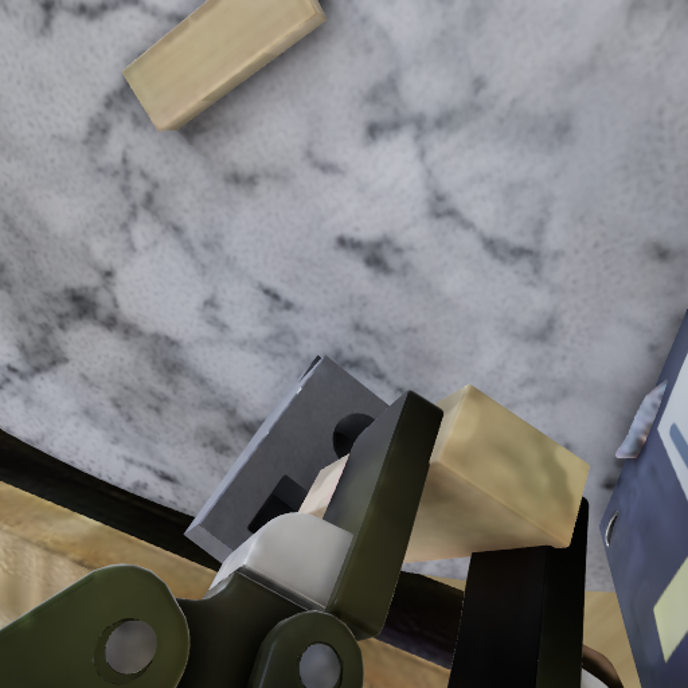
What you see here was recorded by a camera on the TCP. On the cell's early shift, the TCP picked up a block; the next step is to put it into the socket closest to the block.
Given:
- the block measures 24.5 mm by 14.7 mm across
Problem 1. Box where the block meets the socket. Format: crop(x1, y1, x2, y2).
crop(180, 308, 560, 688)
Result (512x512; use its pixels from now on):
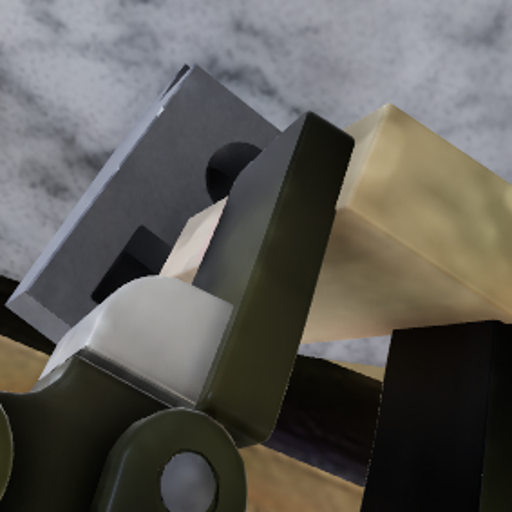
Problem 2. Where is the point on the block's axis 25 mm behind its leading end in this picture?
(276, 265)
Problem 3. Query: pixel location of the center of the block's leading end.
(223, 282)
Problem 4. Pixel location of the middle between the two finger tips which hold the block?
(386, 212)
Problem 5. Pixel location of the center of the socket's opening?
(167, 299)
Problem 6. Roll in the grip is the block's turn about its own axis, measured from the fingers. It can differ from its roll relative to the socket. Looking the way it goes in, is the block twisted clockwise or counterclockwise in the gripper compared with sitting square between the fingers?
It's twisted clockwise in the gripper.
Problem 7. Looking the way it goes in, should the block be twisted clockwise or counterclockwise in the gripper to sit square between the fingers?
It should be twisted counterclockwise in the gripper.
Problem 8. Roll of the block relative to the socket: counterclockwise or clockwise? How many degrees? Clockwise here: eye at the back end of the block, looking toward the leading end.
5° counterclockwise
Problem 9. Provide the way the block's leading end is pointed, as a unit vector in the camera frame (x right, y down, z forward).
[-0.35, 0.37, 0.86]
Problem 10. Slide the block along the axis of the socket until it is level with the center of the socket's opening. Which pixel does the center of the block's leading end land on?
(179, 296)
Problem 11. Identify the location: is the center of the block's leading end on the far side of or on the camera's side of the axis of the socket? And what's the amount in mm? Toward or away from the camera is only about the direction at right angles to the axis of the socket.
2.9 mm to the far side
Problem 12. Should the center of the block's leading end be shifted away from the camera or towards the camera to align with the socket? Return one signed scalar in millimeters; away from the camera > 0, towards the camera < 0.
-2.9
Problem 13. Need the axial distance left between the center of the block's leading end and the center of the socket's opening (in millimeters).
27.1
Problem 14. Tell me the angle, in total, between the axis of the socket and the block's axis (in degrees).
1
